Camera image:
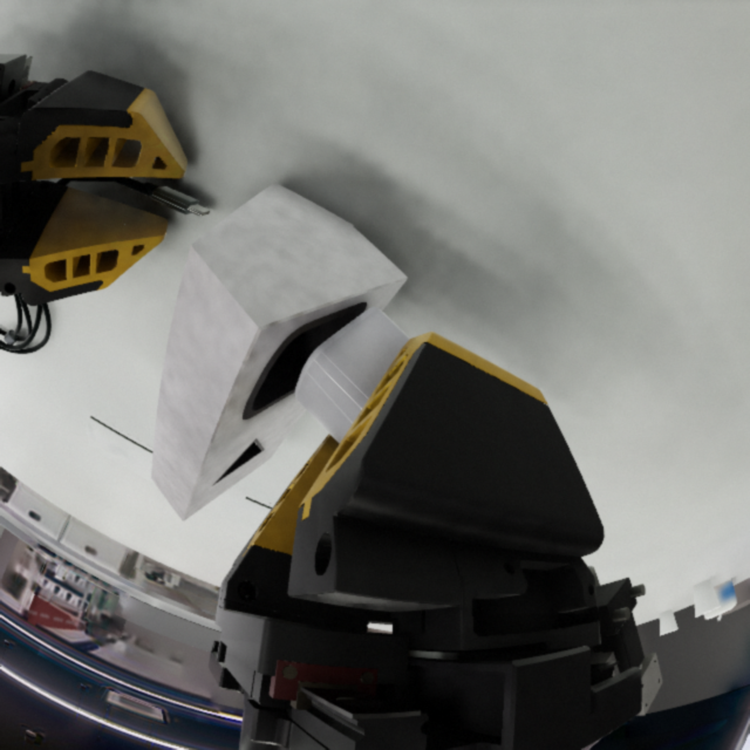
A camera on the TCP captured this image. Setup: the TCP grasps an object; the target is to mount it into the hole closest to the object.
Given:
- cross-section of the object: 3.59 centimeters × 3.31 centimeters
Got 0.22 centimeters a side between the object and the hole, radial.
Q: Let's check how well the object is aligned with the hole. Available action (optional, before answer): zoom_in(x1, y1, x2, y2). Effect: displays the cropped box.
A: zoom_in(180, 230, 430, 480)
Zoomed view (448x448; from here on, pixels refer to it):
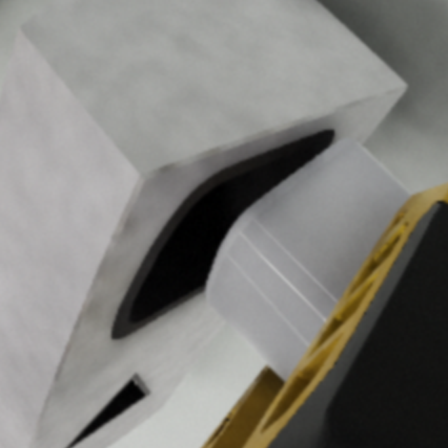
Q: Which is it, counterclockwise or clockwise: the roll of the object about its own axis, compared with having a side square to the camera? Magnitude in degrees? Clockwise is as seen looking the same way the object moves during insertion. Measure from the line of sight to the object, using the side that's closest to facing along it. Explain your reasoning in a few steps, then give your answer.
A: Across its leading end, its midline runs from x=205, y=271 to x=330, y=173
Square to the camera, that would run from x=208, y=282 to x=336, y=156
So it's rolled about 29° clockwise
Answer: Clockwise, 29 degrees
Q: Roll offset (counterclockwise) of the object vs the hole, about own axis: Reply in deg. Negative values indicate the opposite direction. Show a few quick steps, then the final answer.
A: Across its leading end, its midline runs from x=205, y=271 to x=330, y=173
Matched to the hole, that would run from x=214, y=253 to x=318, y=190
So it's rolled about 20° counterclockwise
Answer: 20
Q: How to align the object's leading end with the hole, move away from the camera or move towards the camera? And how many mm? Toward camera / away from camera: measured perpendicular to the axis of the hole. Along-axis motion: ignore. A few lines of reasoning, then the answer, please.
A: Leading end at x=271, y=218, hole at x=221, y=236
Gap along the axis ≈ 4.0 mm
Pushed straight in, it lands at x=257, y=203
Its miss has a component of 0.5 px towards the camera
Scale that way ≈ 1.46 px/mm
Offset = 0.5 / 1.46 = 0.3 mm
Answer: Away, 0.3 mm
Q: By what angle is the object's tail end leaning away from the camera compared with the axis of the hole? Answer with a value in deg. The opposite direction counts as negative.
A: 2
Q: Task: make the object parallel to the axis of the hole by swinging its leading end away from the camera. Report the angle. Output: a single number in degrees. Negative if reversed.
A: 2
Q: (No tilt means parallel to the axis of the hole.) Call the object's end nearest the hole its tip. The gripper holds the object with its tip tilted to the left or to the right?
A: The tip is tilted to the left.
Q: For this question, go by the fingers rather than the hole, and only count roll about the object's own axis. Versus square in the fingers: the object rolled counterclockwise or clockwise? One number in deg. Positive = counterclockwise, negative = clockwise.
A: 15
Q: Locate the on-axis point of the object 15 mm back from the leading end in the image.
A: x=329, y=277
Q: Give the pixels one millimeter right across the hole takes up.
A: 5.4
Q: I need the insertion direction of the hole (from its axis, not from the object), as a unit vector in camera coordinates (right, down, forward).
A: [-0.68, -0.72, 0.11]
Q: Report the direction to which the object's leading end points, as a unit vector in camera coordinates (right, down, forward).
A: [-0.70, -0.71, 0.08]
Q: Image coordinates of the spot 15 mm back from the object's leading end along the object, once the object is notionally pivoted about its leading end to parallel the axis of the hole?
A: x=327, y=278
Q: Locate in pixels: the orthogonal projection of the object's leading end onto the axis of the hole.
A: x=235, y=252
